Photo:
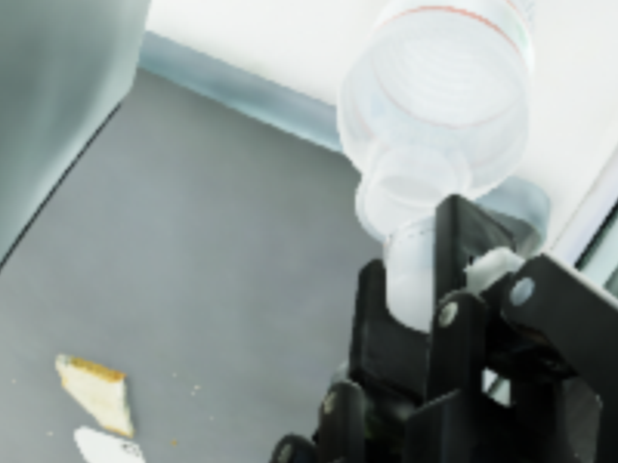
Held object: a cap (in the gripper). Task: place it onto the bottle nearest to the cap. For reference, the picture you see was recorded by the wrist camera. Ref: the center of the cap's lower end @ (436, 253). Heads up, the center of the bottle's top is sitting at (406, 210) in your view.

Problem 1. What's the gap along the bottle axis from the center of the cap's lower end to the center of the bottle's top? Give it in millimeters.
3.8 mm
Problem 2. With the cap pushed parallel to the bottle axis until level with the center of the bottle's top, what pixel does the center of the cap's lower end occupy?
(438, 244)
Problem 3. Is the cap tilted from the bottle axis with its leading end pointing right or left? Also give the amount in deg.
10.5° left
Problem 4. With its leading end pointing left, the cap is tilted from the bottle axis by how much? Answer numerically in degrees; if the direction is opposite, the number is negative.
+10.5
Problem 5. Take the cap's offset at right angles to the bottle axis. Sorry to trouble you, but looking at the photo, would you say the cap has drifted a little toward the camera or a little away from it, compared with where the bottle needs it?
away
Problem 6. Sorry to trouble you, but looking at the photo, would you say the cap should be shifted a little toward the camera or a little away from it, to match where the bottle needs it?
toward
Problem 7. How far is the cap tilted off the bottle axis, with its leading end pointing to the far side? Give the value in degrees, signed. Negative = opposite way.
-1.0
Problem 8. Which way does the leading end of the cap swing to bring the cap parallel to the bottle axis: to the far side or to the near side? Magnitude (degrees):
1.0° to the far side
